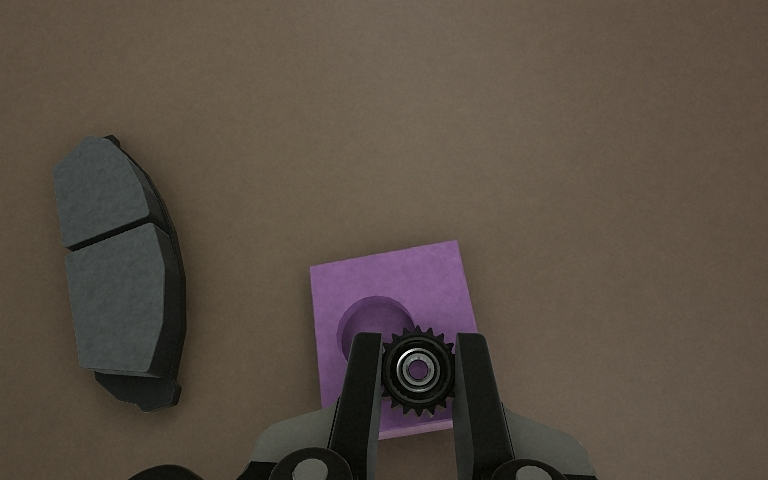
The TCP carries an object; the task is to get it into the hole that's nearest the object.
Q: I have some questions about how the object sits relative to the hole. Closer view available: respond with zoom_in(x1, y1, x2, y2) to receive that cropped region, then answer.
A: zoom_in(310, 190, 600, 480)
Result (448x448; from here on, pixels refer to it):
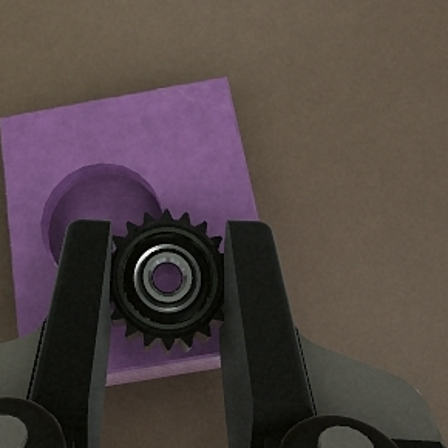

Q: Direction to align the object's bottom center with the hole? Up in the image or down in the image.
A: Up

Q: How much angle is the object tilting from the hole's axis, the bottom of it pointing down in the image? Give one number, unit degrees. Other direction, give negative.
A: -1
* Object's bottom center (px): [165, 288]
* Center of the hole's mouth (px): [101, 222]
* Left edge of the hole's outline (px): [40, 224]
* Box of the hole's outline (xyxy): [40, 163, 163, 285]
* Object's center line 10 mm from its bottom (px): [167, 278]
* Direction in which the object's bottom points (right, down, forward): [0.04, 0.39, 0.92]
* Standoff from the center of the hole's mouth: 10.2 mm
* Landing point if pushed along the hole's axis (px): [169, 297]
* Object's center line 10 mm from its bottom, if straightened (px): [161, 277]
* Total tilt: 5°
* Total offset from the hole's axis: 17.5 mm
